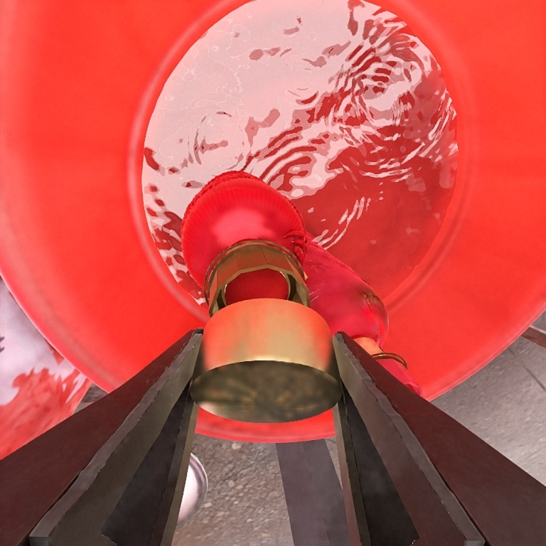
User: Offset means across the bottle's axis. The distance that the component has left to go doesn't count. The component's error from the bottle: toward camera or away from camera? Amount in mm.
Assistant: Away from camera, 5.3 mm.
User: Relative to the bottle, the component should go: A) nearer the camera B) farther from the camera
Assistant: A
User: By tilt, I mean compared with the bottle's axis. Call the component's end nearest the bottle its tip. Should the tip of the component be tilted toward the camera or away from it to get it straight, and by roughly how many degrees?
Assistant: Away from the camera, 14.8°
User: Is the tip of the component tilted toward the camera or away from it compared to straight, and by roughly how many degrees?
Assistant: Toward the camera, 14.8°
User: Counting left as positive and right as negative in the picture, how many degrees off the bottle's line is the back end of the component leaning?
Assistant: 12.7°
